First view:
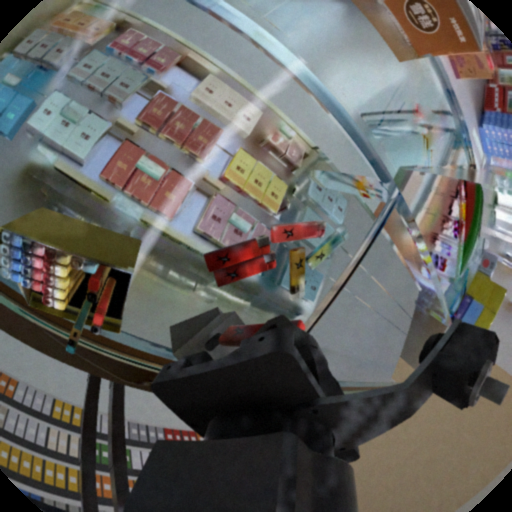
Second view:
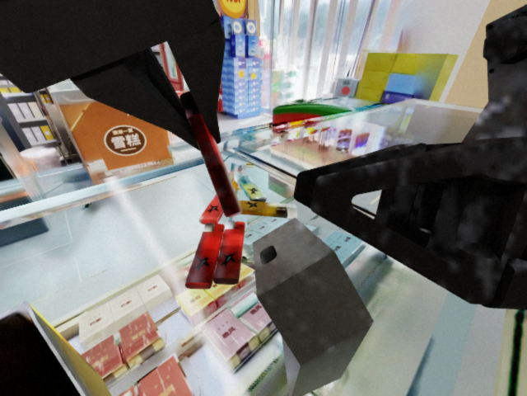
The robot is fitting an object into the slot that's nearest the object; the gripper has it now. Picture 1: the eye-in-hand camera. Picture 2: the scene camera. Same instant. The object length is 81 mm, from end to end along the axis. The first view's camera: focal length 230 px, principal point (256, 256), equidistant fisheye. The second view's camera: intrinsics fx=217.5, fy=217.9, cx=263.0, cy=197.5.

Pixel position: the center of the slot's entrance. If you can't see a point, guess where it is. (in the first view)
(214, 342)
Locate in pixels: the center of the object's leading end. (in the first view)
(226, 335)
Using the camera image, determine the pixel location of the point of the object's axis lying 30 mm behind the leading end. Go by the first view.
(248, 335)
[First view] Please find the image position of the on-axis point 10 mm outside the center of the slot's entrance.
(217, 342)
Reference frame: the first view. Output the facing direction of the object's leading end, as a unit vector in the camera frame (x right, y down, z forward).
[-0.73, 0.25, 0.64]
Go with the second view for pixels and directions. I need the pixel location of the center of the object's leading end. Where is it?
(234, 215)
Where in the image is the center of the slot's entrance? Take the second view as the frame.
(267, 254)
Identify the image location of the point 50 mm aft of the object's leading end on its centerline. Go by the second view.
(207, 143)
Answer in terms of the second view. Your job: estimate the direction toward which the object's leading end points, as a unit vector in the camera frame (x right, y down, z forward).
[0.37, 0.93, -0.08]
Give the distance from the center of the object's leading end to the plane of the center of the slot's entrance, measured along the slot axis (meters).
0.0312 m
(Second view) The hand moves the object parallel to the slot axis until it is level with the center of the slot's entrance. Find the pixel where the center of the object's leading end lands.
(259, 255)
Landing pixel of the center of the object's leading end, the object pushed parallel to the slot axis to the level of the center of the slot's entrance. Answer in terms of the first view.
(214, 335)
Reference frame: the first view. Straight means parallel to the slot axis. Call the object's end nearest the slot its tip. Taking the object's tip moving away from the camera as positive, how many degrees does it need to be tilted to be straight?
15°
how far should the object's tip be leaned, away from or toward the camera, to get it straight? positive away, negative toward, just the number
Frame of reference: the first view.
+15°
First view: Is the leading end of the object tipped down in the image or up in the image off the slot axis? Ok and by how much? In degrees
down, 2 degrees
